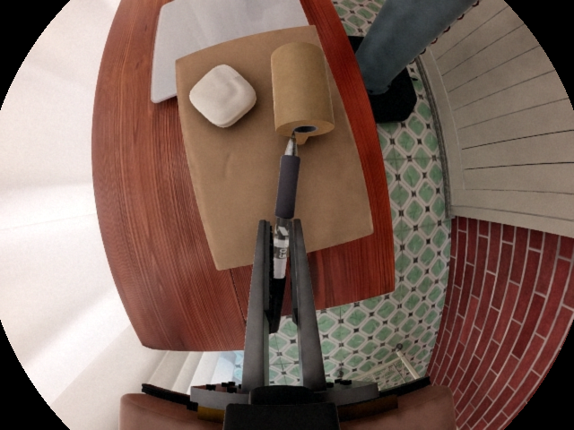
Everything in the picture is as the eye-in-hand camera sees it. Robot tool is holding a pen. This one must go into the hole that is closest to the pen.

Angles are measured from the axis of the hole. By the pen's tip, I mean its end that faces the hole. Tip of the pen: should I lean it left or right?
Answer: Left.

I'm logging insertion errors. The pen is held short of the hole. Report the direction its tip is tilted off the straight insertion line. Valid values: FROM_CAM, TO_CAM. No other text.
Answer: TO_CAM

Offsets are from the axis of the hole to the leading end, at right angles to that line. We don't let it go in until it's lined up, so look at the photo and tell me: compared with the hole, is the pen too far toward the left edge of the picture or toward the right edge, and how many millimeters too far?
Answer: Toward the left edge, 6.8 mm
